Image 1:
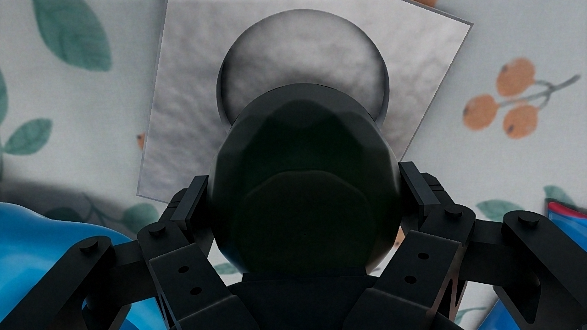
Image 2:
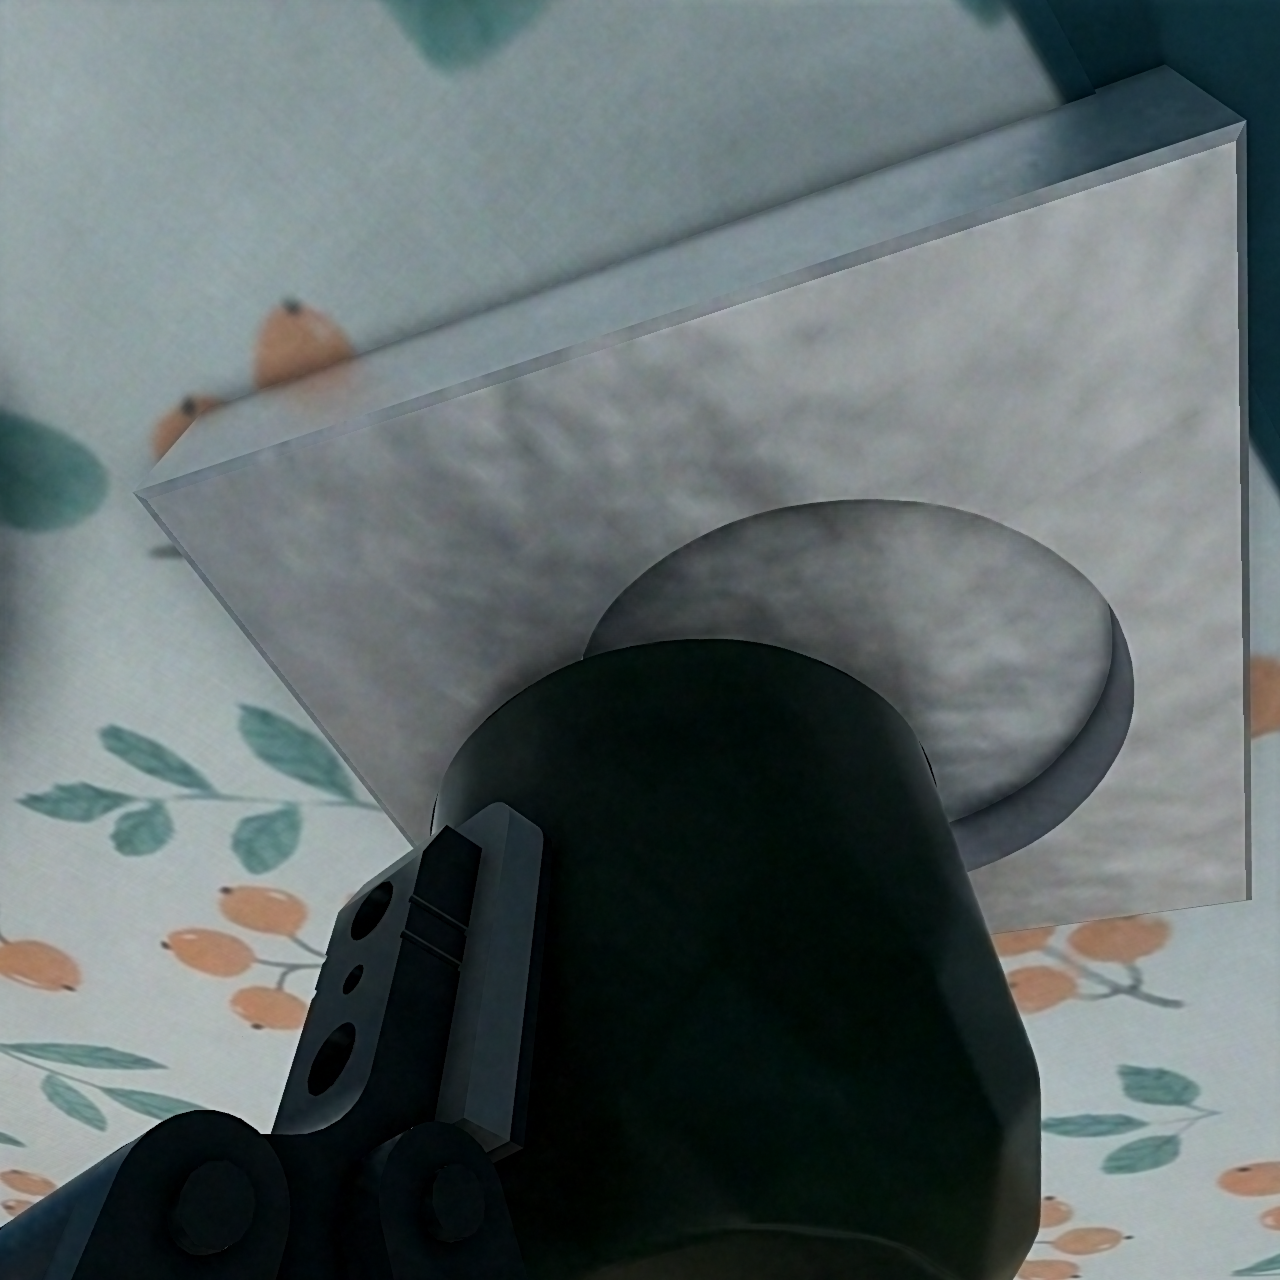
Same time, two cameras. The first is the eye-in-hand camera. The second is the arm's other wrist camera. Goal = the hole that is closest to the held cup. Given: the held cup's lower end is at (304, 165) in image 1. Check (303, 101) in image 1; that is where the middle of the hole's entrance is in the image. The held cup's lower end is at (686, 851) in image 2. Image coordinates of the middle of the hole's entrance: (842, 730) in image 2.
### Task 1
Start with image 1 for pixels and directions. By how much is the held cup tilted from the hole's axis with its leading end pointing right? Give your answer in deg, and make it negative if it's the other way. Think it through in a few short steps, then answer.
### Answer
Leading end at (304, 165)
50 mm back along its center line: (304, 210)
If it were straight, that would be at (306, 232)
The difference has a component of 1.2 px left
At about 2.75 px/mm, that's 1.2 / 2.75 = 0.4 mm
Its tail end leans asin(0.4 / 50) = 0° that way
So: 0
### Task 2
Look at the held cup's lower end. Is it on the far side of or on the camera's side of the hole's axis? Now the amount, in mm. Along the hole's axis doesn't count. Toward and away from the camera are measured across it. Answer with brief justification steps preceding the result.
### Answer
Image 1: leading end at (304, 165), hole at (303, 101)
Image 2: leading end at (686, 851), hole at (842, 730)
Let g be the gap along the axis, d the offset away from image 1's camera, and s the offset to the right in image 1
s ≈ -0.6 mm
In image 1 it looks 30.6 mm out along the axis: 0.34 g + 0.94 d = 30.6
In image 2 it looks 16.7 mm out along the axis: 0.71 g + 0.35 d + 0.61 s = 16.7
Solving: g = 9.7 mm, d = 29.0 mm
So: 29.0 mm to the far side
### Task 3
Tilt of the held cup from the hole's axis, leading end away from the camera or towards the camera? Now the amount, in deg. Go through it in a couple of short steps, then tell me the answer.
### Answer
If it were straight, the held cup would be seen about 29° from end-on
It's seen about 19° from end-on
Its tail end leans 29 - 19 = 10° towards the camera, so its leading end points away from the camera
So: 10° away
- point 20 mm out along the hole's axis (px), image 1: (303, 117)
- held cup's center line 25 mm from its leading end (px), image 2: (703, 985)
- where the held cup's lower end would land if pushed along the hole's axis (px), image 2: (689, 804)
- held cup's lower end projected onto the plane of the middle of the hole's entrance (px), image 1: (303, 156)
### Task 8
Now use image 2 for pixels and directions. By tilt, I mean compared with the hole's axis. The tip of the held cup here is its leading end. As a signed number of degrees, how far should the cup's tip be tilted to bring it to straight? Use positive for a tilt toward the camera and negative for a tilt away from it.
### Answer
+7°
